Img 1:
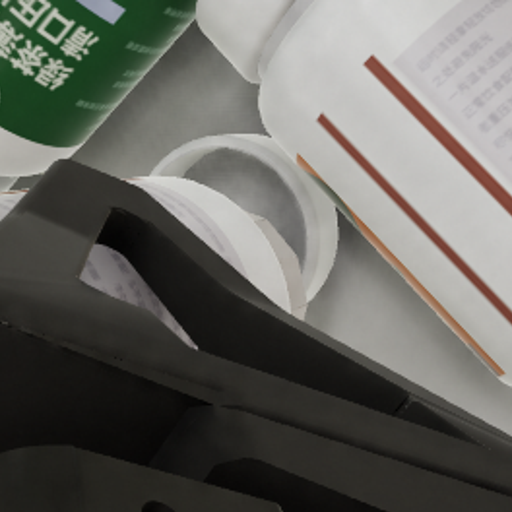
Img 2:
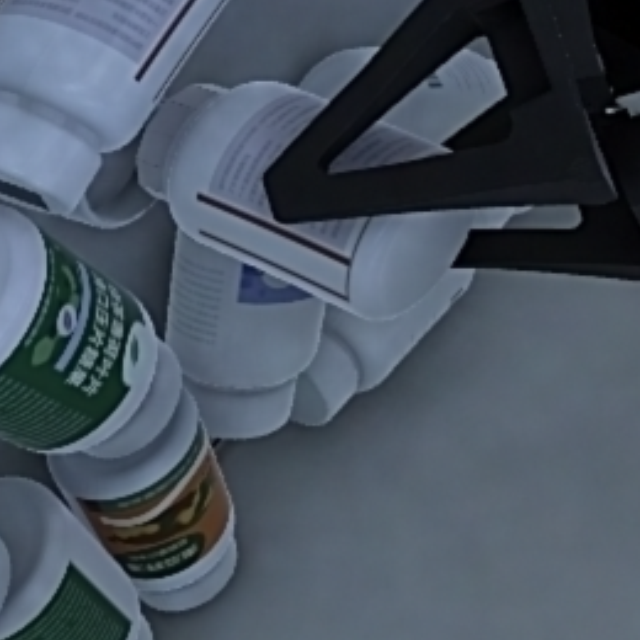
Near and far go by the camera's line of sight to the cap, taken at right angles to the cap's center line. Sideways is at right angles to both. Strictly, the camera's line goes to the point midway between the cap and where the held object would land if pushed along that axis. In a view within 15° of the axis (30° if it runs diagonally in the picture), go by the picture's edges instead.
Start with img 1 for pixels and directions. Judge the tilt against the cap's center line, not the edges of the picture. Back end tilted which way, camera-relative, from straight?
Away from the camera.

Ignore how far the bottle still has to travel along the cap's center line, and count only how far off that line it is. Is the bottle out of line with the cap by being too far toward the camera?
Yes

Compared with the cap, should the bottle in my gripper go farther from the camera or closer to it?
It should go farther from the camera.

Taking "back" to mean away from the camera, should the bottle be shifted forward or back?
back

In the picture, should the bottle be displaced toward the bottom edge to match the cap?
No

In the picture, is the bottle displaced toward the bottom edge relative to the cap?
Yes

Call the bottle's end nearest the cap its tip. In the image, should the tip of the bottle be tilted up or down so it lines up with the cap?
up

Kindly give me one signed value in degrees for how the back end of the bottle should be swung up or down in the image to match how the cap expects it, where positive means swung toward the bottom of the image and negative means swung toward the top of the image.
+4°

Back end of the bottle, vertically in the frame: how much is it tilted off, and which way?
4°, up
